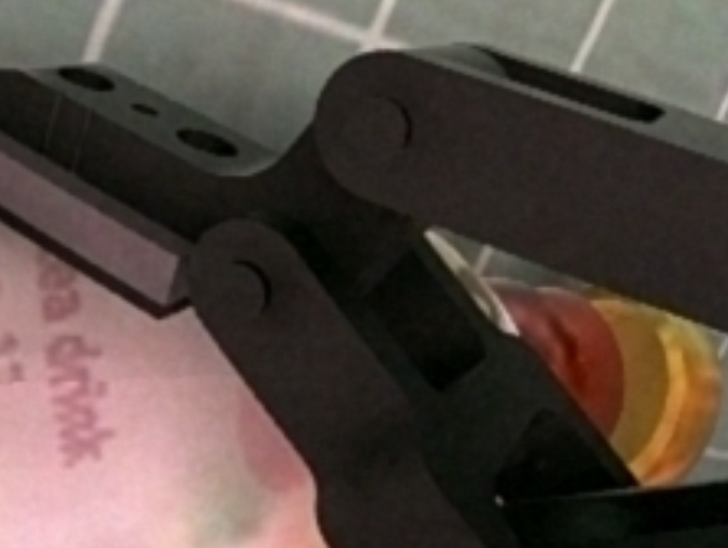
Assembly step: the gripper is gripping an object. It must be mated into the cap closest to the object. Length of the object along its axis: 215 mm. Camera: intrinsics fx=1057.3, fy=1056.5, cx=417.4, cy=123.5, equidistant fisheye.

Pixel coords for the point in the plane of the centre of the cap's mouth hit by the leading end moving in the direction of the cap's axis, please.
[594, 389]
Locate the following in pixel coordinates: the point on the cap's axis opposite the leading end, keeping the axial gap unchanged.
[547, 379]
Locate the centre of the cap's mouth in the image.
[593, 389]
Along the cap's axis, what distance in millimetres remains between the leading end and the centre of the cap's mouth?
13 mm
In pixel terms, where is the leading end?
[549, 380]
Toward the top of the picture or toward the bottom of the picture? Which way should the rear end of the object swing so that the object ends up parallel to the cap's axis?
Up
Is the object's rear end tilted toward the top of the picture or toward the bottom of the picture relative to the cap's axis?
Down
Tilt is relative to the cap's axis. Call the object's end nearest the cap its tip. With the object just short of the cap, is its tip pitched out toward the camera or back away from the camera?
Back away from the camera
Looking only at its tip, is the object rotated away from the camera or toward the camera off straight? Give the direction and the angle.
Away from the camera, 5°
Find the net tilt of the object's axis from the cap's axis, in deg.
13
